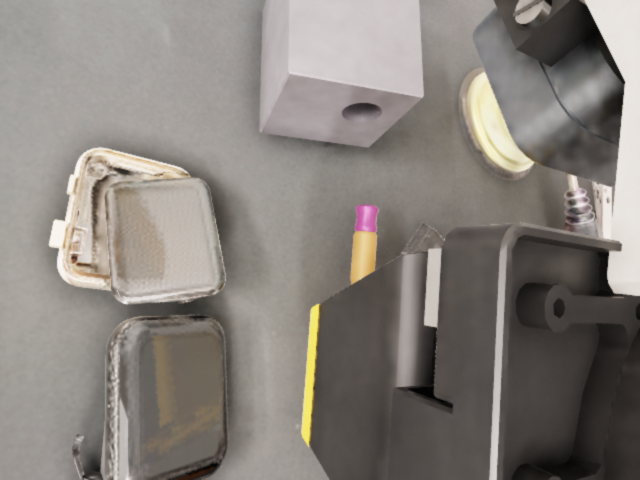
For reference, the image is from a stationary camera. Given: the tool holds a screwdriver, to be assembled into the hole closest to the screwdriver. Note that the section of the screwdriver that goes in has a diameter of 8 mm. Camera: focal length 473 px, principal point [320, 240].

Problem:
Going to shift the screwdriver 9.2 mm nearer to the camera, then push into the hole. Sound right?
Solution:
No. Tilt the screwdriver's back end 5° to the right and 7° nearer to the camera, pivoting on its leading end. Then make that move, and push it straight in.
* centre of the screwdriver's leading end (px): [367, 206]
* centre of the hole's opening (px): [361, 112]
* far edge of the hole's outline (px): [361, 121]
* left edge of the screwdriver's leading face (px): [356, 205]
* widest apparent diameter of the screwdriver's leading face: 23 px
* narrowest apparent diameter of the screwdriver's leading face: 4 px
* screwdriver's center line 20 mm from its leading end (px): [363, 264]
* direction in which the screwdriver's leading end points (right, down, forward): [0.08, -0.99, 0.08]
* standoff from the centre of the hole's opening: 30.0 mm
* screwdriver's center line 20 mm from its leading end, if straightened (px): [368, 264]
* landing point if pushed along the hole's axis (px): [365, 124]
